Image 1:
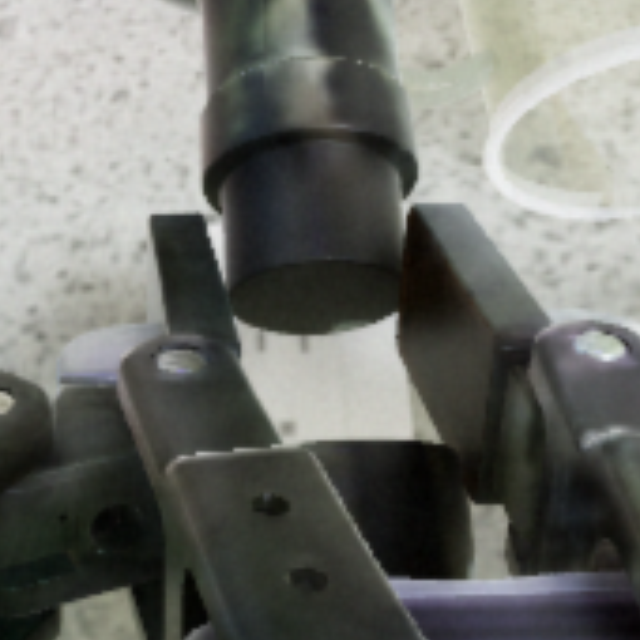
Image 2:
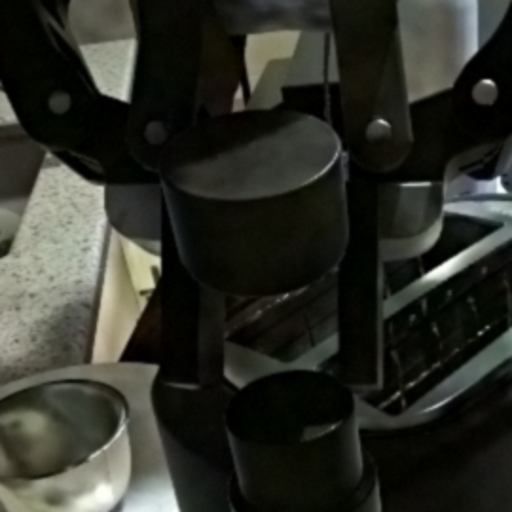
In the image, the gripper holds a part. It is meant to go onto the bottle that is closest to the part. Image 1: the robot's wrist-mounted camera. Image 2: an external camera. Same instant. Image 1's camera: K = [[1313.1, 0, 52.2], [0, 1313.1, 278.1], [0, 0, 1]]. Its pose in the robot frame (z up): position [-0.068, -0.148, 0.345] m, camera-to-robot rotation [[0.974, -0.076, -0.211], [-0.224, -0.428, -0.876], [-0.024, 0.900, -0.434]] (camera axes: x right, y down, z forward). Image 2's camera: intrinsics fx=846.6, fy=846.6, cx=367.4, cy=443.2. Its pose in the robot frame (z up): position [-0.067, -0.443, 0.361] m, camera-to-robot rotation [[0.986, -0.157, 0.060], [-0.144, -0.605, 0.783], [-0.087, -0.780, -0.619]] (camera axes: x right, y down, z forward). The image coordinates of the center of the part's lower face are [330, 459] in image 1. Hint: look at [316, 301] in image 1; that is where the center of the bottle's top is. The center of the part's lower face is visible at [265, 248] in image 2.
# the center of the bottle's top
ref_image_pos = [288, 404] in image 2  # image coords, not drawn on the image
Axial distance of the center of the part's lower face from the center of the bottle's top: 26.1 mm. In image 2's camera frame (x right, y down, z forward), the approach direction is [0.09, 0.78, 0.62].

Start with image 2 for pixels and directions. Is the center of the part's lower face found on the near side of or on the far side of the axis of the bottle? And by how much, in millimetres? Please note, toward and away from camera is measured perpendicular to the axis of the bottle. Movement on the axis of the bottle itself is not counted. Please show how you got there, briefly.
Image 2: leading end at [265, 248], bottle at [288, 404]
Image 1: leading end at [330, 459], bottle at [316, 301]
Let g be the gap along the axis, d the offset away from image 2's camera, and s the offset to the right in image 2
s ≈ 0.9 mm
In image 2 it looks 28.3 mm out along the axis: 0.82 g + 0.57 d = 28.3
In image 1 it looks 18.7 mm out along the axis: 0.91 g - 0.41 d - 0.02 s = 18.7
Solving: g = 26.1 mm, d = 12.2 mm
=> far side, 12.2 mm
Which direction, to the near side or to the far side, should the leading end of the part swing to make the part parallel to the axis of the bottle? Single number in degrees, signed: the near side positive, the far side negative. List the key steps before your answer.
If it were straight, the part would be seen about 65° from end-on
It's seen about 56° from end-on
Its back end leans 65 - 56 = 9° to the near side, so its leading end points to the far side
=> 9
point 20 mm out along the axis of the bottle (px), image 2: [271, 311]
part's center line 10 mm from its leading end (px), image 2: [257, 199]
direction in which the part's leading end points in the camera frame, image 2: [0.05, 0.68, 0.73]
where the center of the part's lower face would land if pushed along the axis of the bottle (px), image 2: [287, 369]
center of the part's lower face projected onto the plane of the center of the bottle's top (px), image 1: [316, 261]
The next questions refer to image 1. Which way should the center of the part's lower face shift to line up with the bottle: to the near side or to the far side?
far side
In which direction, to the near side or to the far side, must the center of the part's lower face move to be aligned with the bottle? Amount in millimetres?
far side, 12.0 mm
